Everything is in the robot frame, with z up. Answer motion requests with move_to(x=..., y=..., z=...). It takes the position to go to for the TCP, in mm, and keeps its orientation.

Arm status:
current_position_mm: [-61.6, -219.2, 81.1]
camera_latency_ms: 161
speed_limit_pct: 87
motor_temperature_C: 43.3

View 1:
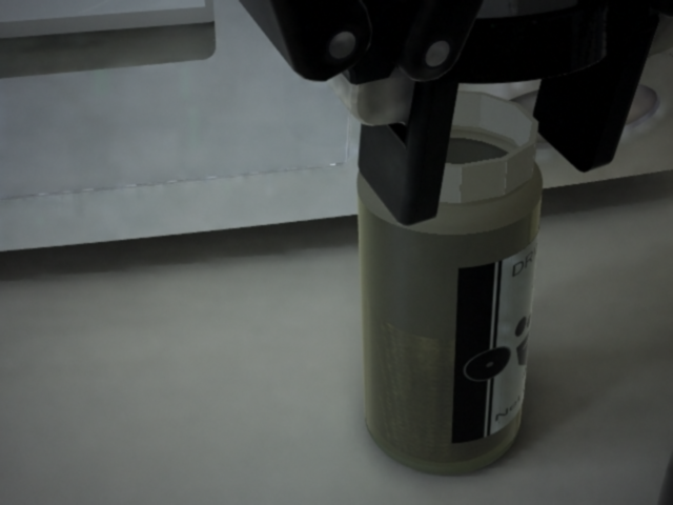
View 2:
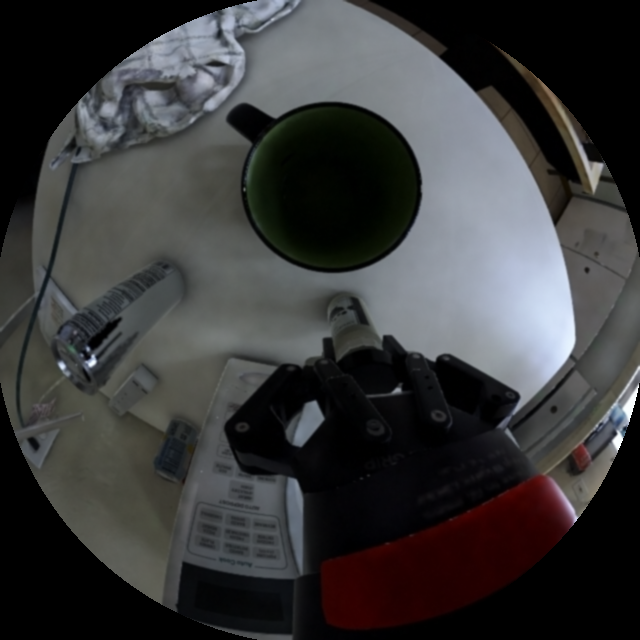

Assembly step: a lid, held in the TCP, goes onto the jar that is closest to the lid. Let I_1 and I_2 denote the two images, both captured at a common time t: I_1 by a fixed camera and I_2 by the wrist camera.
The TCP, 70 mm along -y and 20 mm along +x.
move_to(x=-41.6, y=-289.2, z=81.1)
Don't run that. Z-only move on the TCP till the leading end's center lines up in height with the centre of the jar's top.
move_to(x=-61.6, y=-219.2, z=60.5)
